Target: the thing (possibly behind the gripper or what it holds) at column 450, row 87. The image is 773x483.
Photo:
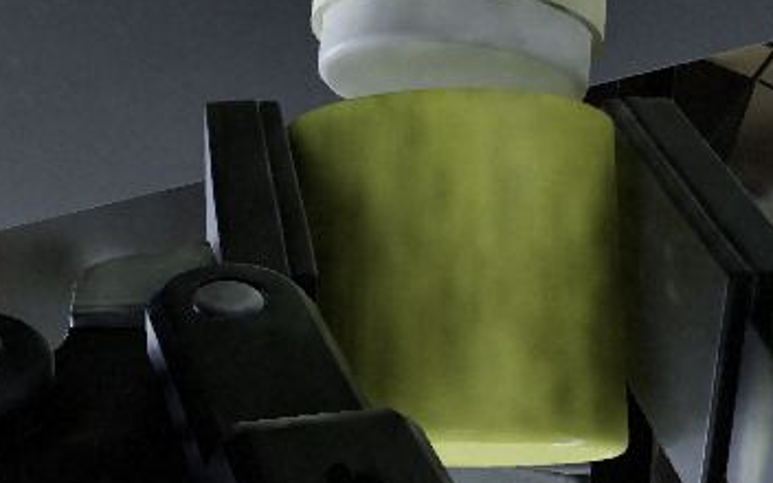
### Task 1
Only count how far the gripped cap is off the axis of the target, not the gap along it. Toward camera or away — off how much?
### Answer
2.4 mm away from the camera.

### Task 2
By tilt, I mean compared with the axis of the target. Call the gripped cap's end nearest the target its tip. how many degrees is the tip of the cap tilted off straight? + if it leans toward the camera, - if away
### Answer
+3°

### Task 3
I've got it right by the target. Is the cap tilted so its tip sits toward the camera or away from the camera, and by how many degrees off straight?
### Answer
Tip toward the camera, 3°

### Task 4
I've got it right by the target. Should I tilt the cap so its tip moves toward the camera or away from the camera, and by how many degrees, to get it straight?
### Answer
Tip away from the camera, 3°

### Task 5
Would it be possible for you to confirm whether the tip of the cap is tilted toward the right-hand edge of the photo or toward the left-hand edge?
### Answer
It is tilted toward the left-hand edge.
